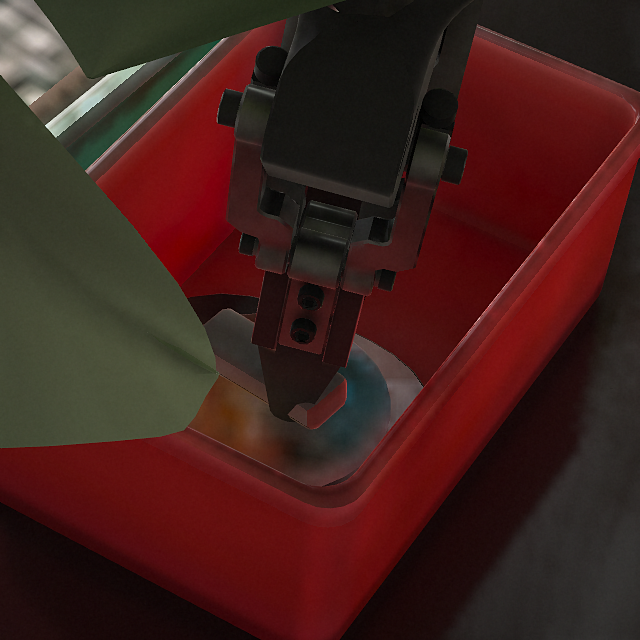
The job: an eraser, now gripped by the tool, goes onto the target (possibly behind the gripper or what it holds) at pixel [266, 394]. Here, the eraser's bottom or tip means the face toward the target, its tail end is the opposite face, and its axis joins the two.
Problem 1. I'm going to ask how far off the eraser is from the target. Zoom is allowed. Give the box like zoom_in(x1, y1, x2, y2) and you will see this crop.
zoom_in(60, 240, 380, 560)
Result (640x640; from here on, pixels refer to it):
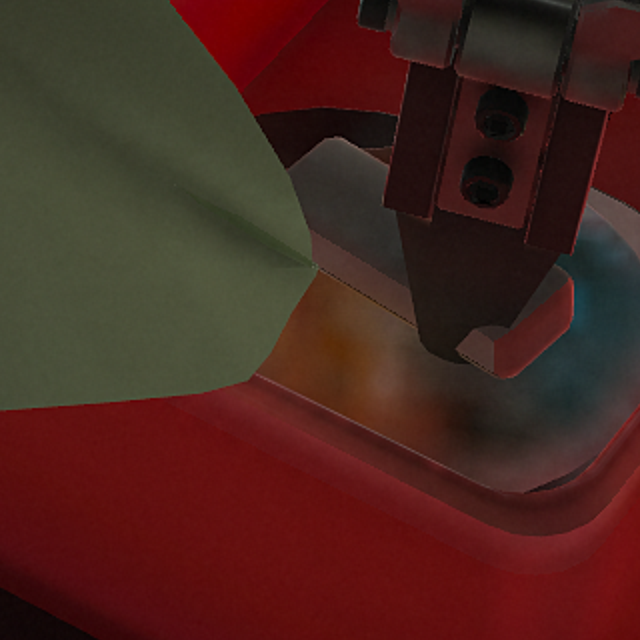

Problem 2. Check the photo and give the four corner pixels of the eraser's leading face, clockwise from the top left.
(260, 241), (332, 182), (578, 329), (507, 392)

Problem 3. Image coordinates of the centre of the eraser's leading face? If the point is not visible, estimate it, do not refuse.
(418, 284)

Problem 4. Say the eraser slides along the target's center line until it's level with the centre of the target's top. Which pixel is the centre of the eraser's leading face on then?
(416, 308)

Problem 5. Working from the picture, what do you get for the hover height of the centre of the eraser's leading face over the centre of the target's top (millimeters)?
4

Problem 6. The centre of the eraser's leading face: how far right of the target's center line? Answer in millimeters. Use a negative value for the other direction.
0

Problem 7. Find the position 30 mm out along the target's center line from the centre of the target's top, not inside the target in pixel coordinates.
(426, 119)

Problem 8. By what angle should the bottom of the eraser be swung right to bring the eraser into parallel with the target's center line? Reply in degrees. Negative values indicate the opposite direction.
-3.1

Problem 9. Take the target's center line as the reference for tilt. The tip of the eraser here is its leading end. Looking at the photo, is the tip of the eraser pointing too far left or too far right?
It's pointing too far right.

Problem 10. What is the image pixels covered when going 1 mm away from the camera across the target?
6.6

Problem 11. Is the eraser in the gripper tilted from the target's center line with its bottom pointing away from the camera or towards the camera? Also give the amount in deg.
0.7° towards

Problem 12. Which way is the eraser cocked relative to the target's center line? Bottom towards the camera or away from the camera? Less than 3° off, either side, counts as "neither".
neither

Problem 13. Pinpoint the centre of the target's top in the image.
(413, 309)

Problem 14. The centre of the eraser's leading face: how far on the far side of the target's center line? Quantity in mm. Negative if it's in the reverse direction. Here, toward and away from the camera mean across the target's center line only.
0

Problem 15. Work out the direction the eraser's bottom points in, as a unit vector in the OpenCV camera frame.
[-0.01, 0.71, 0.70]

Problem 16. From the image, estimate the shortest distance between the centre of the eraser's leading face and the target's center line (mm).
0
